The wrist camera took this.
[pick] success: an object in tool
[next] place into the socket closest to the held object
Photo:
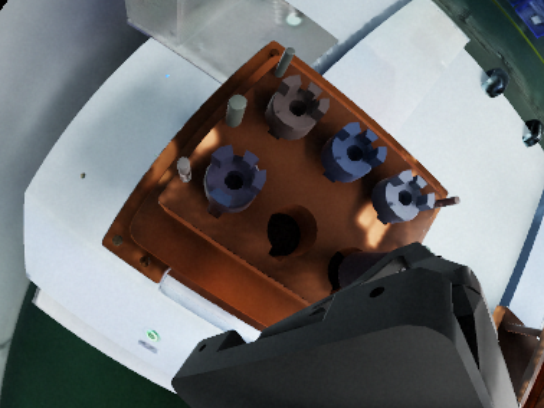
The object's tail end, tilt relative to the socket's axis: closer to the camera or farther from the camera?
Farther
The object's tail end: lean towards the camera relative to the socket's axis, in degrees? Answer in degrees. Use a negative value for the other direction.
-7.2
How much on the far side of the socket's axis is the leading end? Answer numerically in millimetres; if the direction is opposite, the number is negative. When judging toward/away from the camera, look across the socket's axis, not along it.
2.8
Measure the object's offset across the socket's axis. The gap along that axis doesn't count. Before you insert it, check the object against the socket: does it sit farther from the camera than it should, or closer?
Farther
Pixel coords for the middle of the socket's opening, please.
(349, 274)
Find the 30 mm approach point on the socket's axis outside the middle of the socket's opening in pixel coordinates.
(373, 277)
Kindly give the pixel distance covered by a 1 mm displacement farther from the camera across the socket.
1.5
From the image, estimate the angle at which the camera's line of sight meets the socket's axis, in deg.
24.8
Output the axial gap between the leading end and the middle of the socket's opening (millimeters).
6.7
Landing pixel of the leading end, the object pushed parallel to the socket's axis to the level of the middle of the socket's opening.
(353, 275)
